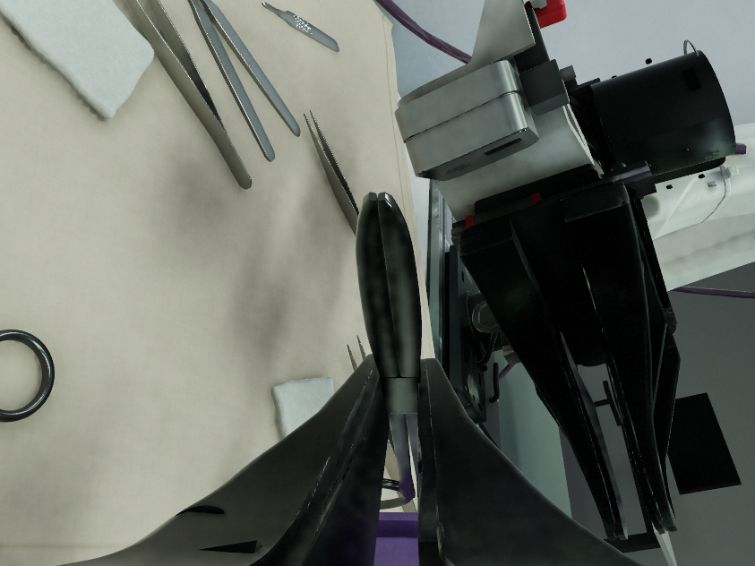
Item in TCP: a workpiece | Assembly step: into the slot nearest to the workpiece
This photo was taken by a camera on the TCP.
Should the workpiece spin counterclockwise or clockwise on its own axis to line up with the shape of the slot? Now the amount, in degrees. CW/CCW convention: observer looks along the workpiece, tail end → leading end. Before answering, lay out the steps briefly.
Across its leading end, its midline runs from [355, 506] to [480, 506]
Matched to the slot, that would run from [355, 505] to [480, 507]
So it's rolled about 1° counterclockwise
Answer: 1° clockwise
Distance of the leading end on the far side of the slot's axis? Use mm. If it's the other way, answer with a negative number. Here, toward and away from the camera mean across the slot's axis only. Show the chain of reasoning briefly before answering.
Leading end at [417, 506], slot at [418, 529]
Gap along the axis ≈ 28.5 mm
Pushed straight in, it lands at [419, 542]
Its miss has a component of 13.0 px towards the camera
Scale that way ≈ 2.77 px/mm
Offset = 13.0 / 2.77 = 4.7 mm
Answer: -4.7
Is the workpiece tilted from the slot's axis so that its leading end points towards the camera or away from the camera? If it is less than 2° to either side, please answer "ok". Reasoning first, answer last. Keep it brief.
Leading end at [417, 506]
50 mm back along its center line: [411, 459]
If it were straight, that would be at [413, 424]
The difference has a component of 32.9 px towards the camera
At about 3.25 px/mm, that's 32.9 / 3.25 = 10.1 mm
Its tail end leans asin(10.1 / 50) = 12° that way, so its leading end points away from the camera
Answer: away
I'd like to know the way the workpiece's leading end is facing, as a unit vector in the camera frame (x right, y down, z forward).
[0.01, 0.62, 0.78]
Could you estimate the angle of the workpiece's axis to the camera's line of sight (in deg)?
14
